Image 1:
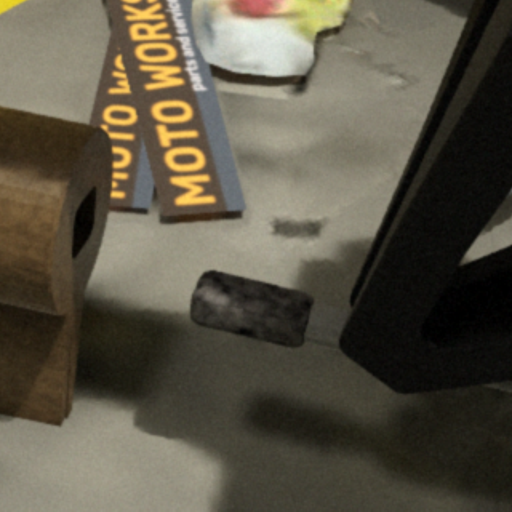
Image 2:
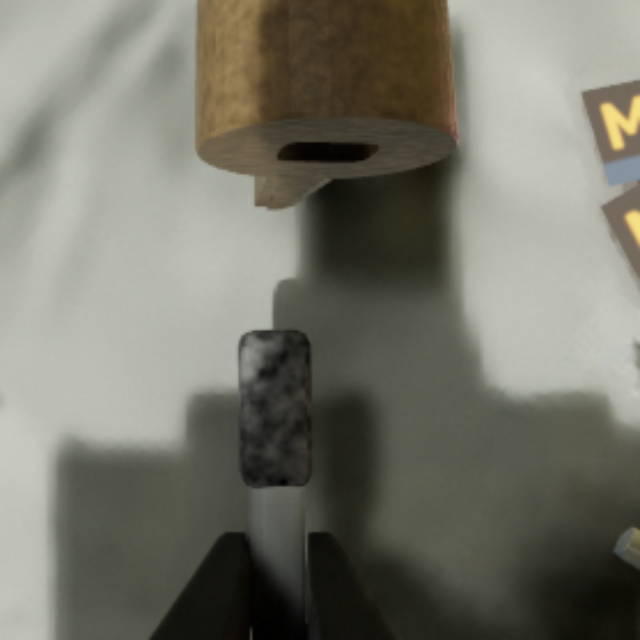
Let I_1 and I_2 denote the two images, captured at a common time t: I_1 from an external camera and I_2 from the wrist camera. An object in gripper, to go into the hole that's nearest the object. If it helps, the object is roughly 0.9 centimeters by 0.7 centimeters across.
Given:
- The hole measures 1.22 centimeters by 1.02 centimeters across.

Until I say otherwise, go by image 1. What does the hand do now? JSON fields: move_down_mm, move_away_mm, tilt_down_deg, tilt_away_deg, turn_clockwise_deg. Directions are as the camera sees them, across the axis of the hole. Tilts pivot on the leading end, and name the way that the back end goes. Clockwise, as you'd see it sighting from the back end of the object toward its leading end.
{"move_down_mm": -8.0, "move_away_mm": 2.5, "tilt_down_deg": -1, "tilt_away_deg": 0, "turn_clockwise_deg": 4}

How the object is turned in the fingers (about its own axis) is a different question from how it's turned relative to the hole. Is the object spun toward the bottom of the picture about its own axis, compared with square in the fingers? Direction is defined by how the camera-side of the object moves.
no

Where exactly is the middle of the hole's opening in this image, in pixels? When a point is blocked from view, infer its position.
[84, 222]

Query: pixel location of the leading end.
[194, 294]

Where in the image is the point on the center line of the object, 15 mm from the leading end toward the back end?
[281, 315]

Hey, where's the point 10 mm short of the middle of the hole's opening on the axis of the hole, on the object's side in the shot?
[140, 234]

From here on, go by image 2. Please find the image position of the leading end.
[273, 330]

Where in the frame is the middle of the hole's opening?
[327, 152]

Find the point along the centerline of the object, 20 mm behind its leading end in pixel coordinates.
[275, 486]

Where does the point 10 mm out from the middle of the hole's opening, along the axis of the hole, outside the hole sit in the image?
[329, 231]

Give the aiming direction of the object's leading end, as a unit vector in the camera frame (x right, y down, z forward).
[-0.02, -0.98, 0.20]

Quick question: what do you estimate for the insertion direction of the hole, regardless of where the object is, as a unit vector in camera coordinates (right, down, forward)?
[-0.03, -0.98, 0.21]

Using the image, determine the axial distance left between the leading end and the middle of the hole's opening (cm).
2.18

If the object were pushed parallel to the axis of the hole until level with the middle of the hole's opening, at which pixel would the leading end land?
[270, 161]

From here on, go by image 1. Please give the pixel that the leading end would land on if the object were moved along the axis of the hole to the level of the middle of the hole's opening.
[70, 267]

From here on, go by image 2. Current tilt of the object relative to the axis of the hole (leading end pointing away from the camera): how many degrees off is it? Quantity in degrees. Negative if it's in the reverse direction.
-1
